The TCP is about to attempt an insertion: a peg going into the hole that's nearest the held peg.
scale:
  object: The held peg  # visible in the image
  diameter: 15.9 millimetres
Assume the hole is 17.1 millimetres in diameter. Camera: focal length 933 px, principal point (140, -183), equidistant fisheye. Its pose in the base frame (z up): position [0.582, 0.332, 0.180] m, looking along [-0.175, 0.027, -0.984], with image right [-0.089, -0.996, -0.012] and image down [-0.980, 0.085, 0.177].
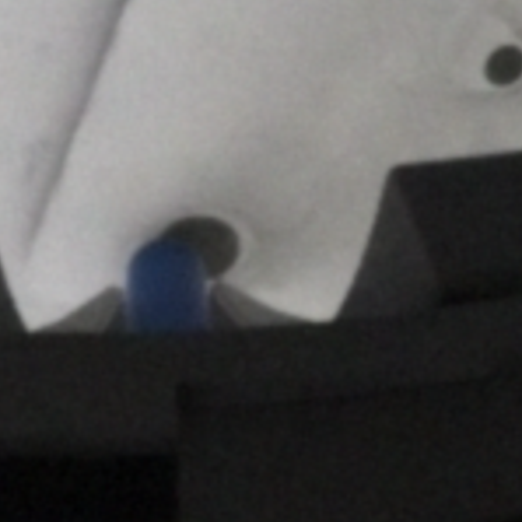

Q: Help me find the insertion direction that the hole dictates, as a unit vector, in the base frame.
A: [0.00, 0.00, -1.00]
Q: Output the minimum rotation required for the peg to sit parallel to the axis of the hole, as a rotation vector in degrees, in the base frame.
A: [-1, -14, 0]
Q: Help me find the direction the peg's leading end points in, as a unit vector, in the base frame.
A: [-0.24, 0.02, -0.97]
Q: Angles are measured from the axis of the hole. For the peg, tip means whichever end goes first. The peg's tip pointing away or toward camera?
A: away
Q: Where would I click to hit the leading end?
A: (166, 273)
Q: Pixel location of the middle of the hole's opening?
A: (197, 249)
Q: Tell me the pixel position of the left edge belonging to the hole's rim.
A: (155, 251)
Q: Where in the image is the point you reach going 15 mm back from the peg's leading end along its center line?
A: (167, 304)
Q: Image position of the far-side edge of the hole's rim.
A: (198, 281)
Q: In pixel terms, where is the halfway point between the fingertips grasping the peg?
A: (162, 304)
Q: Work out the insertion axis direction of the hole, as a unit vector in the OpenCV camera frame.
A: [0.01, -0.18, 0.98]
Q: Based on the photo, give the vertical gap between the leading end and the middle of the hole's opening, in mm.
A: 4.1 mm
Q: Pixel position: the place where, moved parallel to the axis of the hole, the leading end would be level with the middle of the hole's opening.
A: (165, 261)
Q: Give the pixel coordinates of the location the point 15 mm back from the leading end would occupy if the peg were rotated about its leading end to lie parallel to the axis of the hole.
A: (166, 319)
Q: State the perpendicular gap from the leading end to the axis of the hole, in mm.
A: 7.3 mm
